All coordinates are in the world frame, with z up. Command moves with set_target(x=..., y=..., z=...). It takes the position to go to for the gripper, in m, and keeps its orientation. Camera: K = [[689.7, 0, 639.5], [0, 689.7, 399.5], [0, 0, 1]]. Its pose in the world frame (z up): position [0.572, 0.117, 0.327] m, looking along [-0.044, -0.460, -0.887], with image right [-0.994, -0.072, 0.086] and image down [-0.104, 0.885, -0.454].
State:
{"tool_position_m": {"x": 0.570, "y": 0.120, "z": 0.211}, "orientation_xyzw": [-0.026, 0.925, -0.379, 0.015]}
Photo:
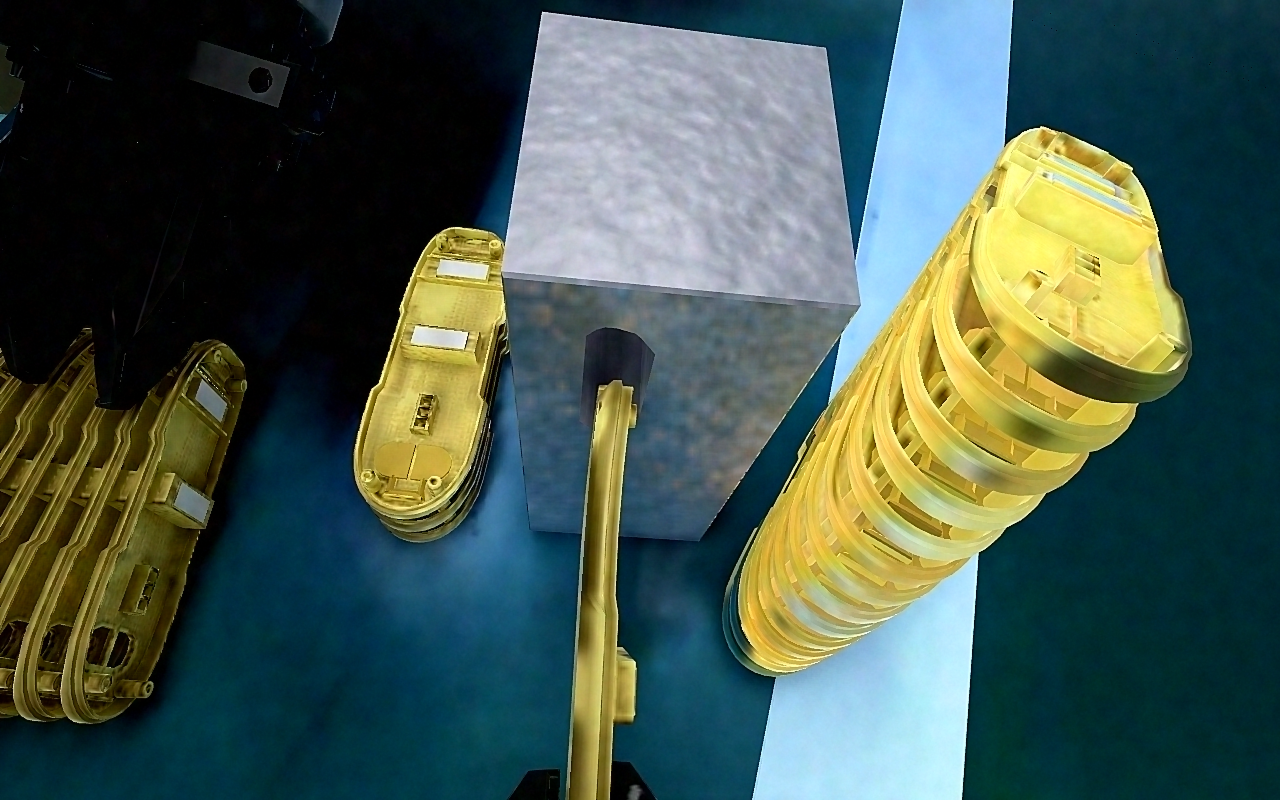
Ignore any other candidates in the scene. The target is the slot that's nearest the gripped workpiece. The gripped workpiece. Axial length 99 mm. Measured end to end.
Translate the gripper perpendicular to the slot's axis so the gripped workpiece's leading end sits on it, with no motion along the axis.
set_target(x=0.570, y=0.120, z=0.208)
